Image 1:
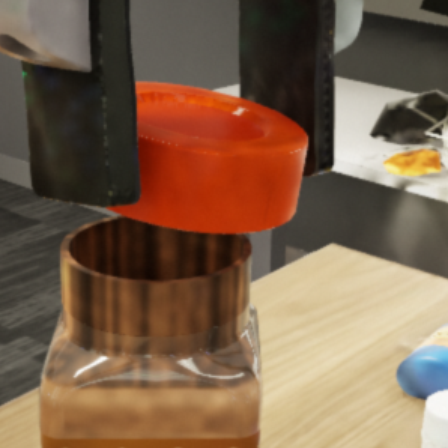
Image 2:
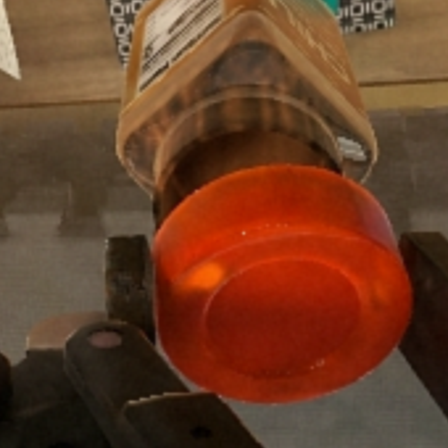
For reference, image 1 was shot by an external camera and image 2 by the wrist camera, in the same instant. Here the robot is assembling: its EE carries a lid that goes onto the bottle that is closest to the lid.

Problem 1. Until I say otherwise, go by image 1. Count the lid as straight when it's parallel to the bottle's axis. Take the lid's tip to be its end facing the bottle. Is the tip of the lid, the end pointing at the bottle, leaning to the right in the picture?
No
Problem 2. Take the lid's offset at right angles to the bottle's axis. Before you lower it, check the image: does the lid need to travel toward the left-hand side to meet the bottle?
Yes
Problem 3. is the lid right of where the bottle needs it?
yes
